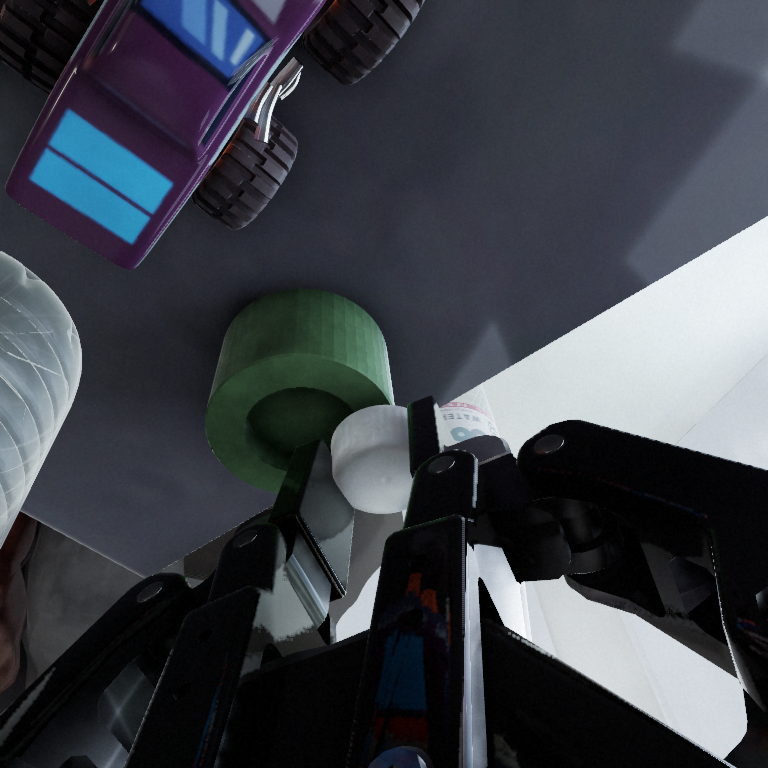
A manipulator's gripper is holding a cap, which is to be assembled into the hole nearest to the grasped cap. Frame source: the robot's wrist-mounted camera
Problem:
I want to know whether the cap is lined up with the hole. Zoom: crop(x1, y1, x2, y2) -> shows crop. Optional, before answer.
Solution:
crop(200, 170, 620, 590)
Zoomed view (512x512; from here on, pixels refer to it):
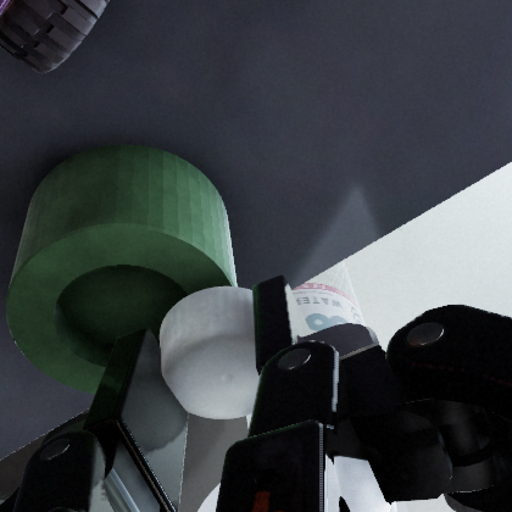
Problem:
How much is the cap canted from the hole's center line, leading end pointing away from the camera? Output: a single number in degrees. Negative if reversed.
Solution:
0
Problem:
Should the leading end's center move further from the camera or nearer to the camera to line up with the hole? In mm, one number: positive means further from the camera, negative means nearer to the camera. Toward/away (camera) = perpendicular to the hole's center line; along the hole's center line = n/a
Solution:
-3.5
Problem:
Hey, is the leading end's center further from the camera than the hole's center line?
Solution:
Yes
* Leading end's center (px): (222, 335)
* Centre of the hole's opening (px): (124, 320)
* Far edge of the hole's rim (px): (128, 369)
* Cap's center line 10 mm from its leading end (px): (226, 368)
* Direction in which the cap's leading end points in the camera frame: [-0.08, -0.61, 0.79]
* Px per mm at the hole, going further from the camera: 3.5
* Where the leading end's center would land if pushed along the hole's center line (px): (221, 328)
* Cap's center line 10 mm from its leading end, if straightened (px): (226, 368)
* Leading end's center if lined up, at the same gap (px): (124, 326)
